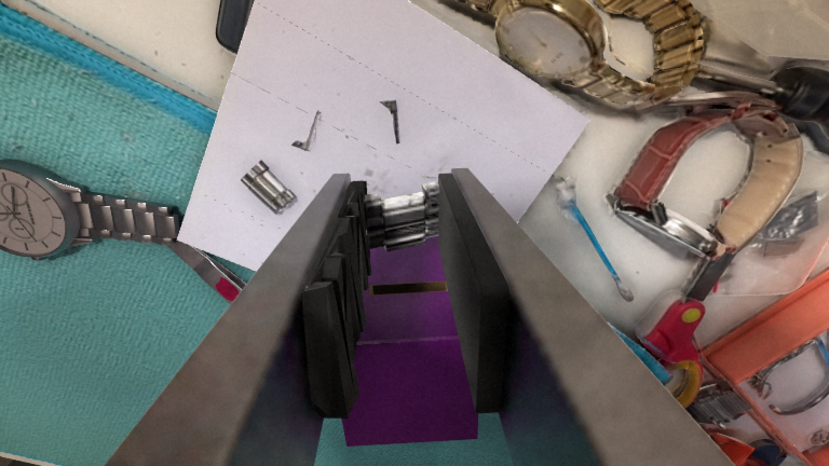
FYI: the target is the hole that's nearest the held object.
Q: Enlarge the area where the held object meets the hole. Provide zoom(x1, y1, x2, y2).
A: zoom(330, 160, 490, 320)
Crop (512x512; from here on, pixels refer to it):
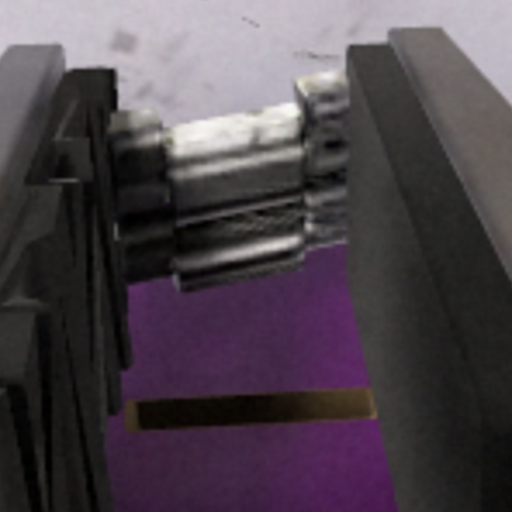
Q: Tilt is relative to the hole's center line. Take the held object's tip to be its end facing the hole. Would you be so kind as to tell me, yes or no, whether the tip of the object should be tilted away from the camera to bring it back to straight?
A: No
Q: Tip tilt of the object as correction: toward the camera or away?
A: As correction, the tip should be tilted 14° toward the camera.
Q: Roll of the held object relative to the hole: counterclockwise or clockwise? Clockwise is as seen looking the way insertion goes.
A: counterclockwise
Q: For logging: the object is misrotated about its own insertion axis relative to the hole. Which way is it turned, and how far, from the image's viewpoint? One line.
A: counterclockwise 16 degrees
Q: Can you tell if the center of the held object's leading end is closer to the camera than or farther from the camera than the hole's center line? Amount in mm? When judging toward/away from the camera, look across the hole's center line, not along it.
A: closer, 0.2 mm
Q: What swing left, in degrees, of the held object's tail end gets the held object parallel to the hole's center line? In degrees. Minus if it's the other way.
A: 1
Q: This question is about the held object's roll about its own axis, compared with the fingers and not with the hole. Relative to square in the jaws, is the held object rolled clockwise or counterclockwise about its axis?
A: counterclockwise
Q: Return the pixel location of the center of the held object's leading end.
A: [239, 276]
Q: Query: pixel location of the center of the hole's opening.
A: [252, 409]
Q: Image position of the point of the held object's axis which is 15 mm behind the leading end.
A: [232, 109]
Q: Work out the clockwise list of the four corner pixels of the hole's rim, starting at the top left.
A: [136, 401], [367, 388], [373, 417], [132, 430]
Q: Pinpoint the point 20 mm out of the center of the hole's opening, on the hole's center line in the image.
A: [237, 178]
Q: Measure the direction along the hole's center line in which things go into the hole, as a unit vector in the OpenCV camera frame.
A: [0.05, 0.91, 0.42]
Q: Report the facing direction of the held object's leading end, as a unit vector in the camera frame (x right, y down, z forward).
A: [0.02, 0.77, 0.63]
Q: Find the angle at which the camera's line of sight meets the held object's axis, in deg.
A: 49°
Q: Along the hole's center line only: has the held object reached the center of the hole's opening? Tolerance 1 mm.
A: no
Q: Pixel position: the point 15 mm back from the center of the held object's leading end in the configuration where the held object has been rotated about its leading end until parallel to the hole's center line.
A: [226, 86]
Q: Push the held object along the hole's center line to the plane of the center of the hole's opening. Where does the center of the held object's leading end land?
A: [248, 411]
